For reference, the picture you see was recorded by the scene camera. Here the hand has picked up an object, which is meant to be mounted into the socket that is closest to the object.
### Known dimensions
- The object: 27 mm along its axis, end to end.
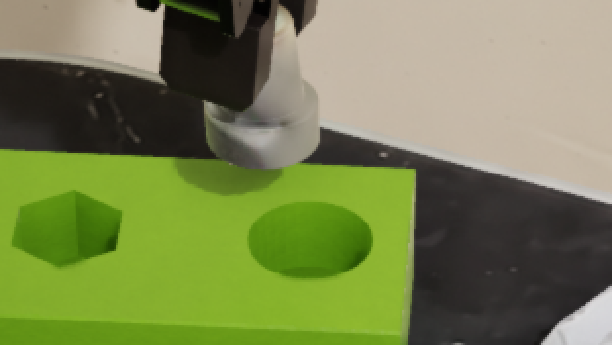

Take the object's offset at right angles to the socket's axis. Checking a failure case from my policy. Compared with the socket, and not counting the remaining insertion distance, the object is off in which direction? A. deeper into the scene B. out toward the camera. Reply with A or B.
A

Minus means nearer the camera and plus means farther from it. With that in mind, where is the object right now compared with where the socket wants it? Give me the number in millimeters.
+3.9 mm

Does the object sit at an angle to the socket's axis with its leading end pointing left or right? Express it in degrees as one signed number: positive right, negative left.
-0.8

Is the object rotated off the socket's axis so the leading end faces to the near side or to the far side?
Near side

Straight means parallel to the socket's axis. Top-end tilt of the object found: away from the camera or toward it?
The top end is tilted 4.4° away from the camera.

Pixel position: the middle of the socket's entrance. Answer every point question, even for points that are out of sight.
x=310, y=239

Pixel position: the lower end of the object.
x=262, y=139

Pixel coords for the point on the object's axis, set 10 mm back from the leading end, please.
x=262, y=93

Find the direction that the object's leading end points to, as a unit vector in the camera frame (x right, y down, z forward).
[-0.05, 0.80, 0.60]

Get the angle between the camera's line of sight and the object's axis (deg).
55.7 deg

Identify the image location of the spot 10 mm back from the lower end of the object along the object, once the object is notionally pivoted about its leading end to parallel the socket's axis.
x=262, y=95

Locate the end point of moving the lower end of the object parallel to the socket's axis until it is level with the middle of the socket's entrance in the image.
x=264, y=226

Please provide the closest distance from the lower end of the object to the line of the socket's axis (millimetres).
9.3 mm
